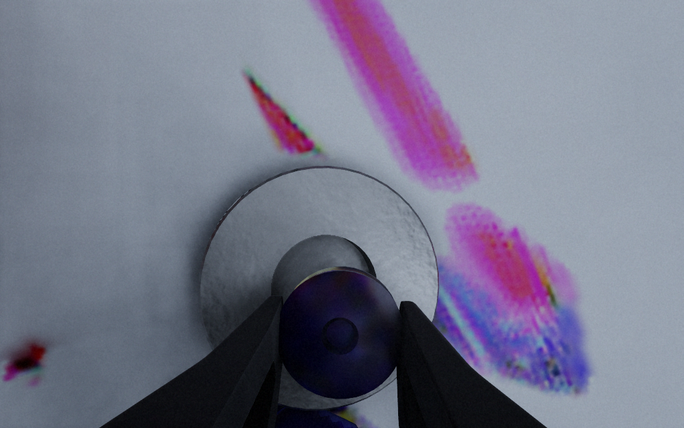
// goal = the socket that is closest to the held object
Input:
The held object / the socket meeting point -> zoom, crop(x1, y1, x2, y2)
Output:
crop(190, 128, 490, 428)
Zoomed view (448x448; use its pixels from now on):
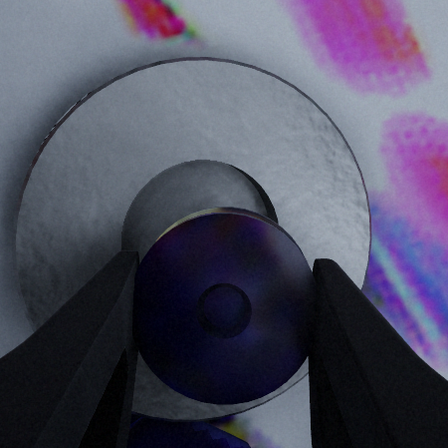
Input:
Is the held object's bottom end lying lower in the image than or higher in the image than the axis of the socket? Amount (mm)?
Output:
lower, 6.2 mm
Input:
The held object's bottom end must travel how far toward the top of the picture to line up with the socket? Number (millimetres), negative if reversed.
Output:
6.2
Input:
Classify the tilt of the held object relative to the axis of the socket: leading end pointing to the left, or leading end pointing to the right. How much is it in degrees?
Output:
right, 14°
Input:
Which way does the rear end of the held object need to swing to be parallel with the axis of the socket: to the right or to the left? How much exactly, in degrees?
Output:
right, 14°
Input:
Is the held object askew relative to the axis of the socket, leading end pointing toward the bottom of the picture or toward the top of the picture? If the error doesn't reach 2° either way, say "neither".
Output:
neither
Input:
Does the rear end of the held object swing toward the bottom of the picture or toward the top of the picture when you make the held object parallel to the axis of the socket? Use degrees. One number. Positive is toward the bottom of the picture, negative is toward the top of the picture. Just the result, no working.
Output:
1
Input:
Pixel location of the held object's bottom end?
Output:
x=225, y=293
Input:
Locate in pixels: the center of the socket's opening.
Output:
x=202, y=240
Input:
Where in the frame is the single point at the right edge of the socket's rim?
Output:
x=279, y=237
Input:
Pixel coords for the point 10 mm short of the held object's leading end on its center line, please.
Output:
x=224, y=308
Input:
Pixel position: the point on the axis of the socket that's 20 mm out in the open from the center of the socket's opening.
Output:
x=227, y=263
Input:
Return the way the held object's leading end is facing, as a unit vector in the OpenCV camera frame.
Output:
[0.02, 0.00, 1.00]
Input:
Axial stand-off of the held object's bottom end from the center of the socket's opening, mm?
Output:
Unclear from nearly end-on: probably 6 to 20 mm. A look from the side would settle it.
